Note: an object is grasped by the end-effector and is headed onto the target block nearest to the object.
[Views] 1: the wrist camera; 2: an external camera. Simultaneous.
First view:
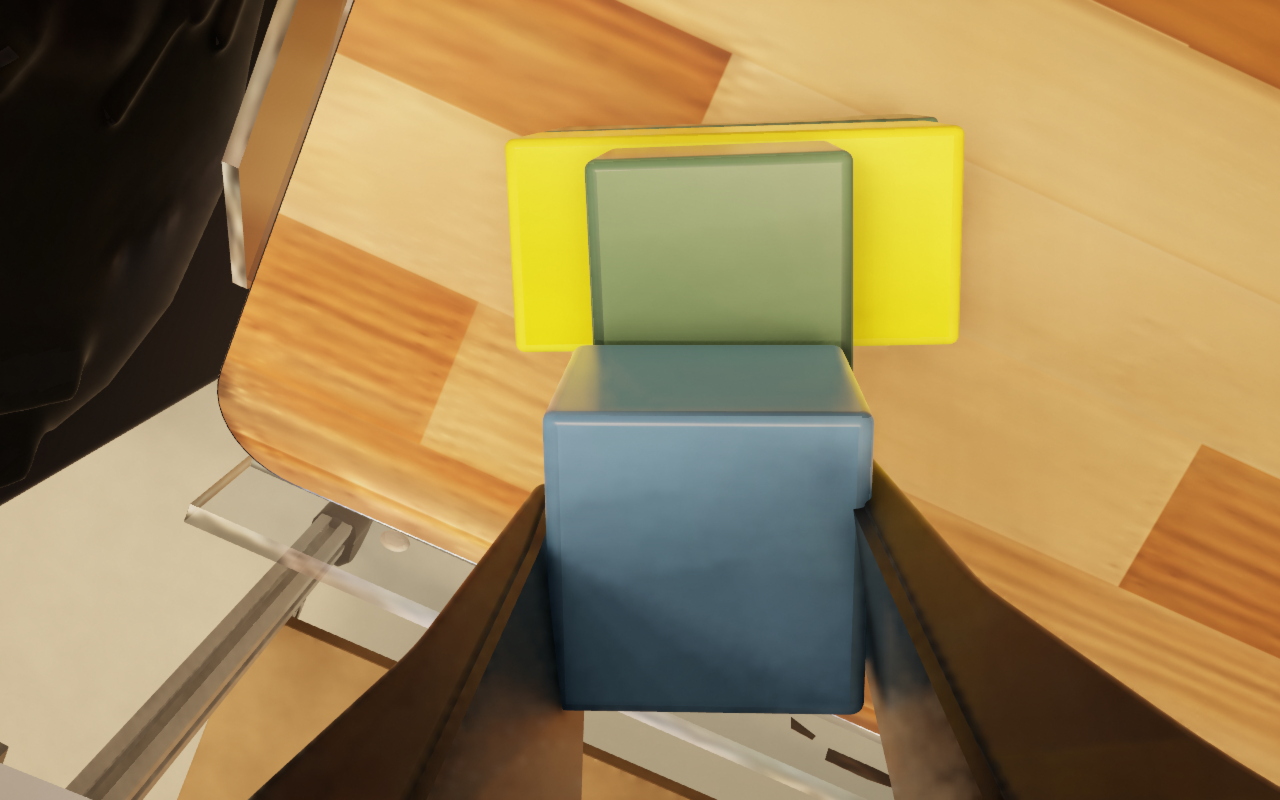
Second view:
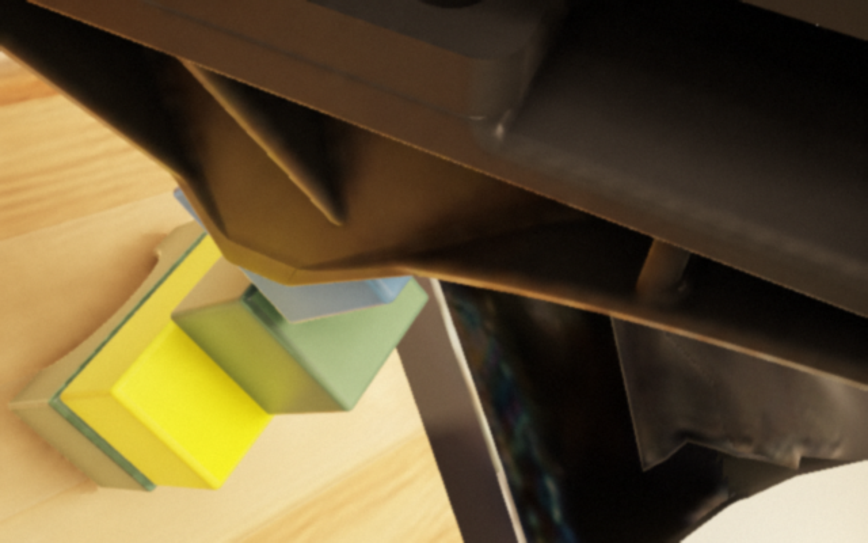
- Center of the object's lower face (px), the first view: [707, 470]
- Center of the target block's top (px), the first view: [720, 289]
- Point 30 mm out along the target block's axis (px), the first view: [720, 343]
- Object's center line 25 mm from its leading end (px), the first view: [707, 554]
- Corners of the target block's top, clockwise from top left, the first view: [582, 159], [855, 149], [854, 414], [594, 420]
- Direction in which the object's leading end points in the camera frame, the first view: [0.05, -0.26, 0.96]
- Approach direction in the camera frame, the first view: [0.06, -0.24, 0.97]
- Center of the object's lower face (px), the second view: [284, 204]
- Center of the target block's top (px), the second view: [344, 297]
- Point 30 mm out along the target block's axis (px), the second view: [455, 274]
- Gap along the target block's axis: 3 mm
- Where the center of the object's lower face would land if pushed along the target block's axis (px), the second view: [276, 207]
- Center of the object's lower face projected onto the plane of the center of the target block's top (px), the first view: [707, 463]

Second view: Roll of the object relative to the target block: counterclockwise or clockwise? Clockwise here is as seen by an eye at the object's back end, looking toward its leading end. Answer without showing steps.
Clockwise

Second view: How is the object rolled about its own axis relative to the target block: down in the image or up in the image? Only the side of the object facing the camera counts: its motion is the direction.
Up

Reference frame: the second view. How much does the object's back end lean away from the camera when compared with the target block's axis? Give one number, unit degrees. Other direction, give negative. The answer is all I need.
-1

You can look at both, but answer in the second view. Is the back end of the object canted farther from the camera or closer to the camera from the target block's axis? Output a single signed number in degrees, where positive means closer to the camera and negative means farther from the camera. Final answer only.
1

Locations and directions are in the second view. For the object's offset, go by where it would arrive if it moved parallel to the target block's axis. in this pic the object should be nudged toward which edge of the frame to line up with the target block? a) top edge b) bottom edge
b

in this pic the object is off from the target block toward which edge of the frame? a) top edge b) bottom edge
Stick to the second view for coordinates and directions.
a

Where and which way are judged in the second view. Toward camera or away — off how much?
8 mm toward the camera.

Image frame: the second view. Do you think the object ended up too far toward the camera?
Yes

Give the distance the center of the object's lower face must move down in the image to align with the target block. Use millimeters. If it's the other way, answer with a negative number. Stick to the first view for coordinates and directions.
-20

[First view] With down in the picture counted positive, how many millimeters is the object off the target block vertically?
20 mm
